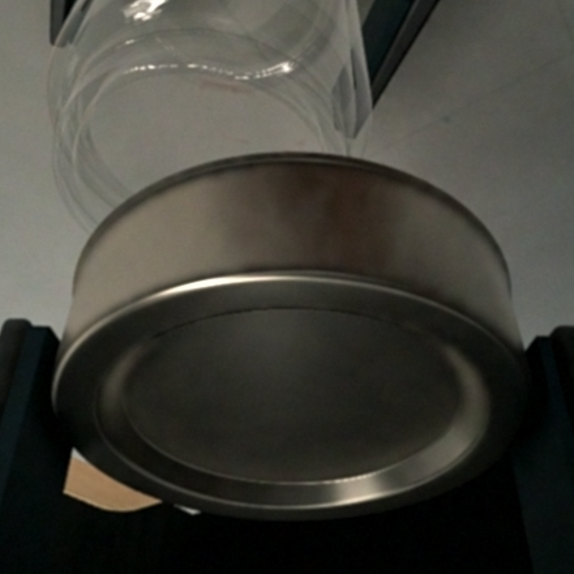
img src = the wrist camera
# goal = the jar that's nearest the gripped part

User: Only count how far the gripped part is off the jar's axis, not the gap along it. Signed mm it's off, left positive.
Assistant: -18.9 mm
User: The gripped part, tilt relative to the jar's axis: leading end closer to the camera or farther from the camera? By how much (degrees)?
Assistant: 1 deg farther
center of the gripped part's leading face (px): (291, 323)
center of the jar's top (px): (201, 192)
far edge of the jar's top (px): (201, 286)
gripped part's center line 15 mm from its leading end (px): (291, 399)
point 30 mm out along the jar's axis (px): (184, 305)
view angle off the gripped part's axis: 52 deg
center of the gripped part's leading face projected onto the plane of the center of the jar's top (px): (292, 199)
